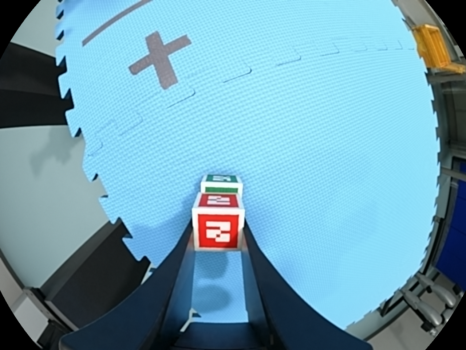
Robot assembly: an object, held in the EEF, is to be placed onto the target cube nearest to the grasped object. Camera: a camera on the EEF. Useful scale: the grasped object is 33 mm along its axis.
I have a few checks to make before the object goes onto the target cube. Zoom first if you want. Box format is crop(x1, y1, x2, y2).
crop(170, 160, 270, 260)
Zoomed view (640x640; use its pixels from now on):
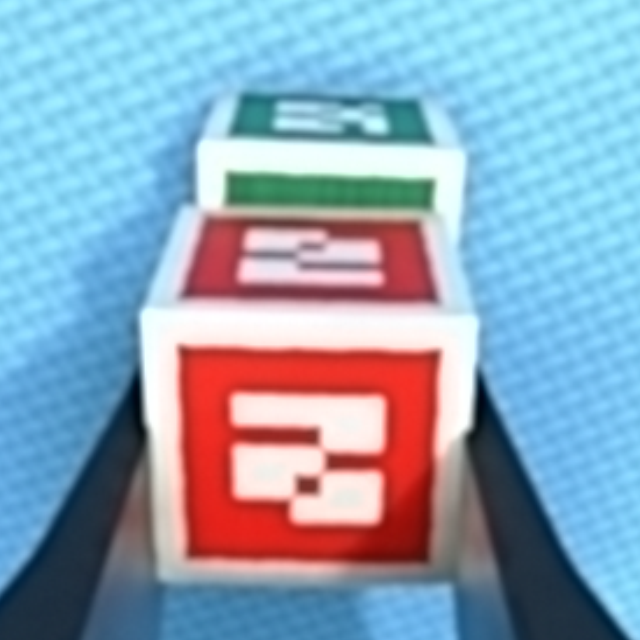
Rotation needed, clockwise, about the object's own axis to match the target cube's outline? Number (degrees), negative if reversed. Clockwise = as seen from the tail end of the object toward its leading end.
1
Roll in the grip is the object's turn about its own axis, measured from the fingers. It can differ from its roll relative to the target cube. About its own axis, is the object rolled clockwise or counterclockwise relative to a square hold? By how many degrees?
0°
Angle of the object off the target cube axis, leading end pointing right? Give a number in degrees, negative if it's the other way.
0
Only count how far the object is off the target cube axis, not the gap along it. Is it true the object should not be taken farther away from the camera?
Yes
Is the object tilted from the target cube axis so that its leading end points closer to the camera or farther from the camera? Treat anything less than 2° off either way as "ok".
ok
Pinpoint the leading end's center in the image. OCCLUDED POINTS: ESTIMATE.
[311, 328]
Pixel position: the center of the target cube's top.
[326, 273]
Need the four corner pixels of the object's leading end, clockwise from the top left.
[181, 204], [444, 210], [432, 439], [188, 435]
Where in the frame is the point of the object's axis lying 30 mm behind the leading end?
[308, 447]
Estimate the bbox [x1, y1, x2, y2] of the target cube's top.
[197, 142, 465, 391]
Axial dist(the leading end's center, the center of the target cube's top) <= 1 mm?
Yes
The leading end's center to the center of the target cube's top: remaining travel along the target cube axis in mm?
0.6 mm
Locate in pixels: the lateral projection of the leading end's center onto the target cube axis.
[326, 275]
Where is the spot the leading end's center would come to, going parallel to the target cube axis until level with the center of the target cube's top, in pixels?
[311, 326]
